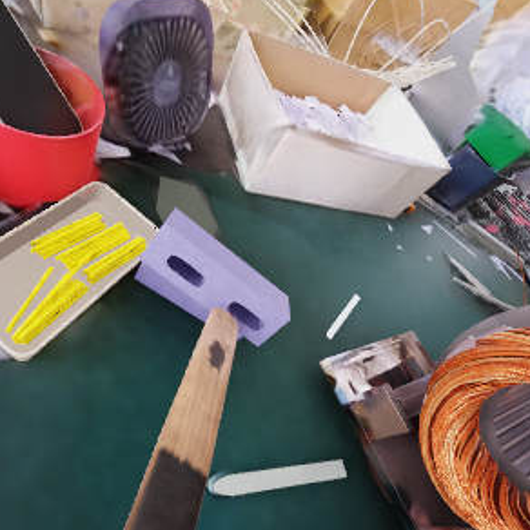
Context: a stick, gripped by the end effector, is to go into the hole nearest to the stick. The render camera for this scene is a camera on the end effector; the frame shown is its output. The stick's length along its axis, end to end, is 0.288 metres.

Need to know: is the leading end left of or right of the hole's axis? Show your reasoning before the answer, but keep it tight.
Leading end at [226, 312], hole at [246, 316]
Gap along the axis ≈ 0.6 mm
Pushed straight in, it lands at [227, 312]
Its miss has a component of 19.6 px left
Scale that way ≈ 1.56 px/mm
Offset = 19.6 / 1.56 = 12.6 mm
Answer: left

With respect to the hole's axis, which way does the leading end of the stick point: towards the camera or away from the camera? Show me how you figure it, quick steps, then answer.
Leading end at [226, 312]
50 mm back along its center line: [209, 368]
If it were straight, that would be at [217, 360]
The difference has a component of 9.7 px away from the camera
At about 1.41 px/mm, that's 9.7 / 1.41 = 6.9 mm
Its tail end leans asin(6.9 / 50) = 8° that way, so its leading end points towards the camera
Answer: towards
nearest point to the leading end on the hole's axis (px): [246, 317]
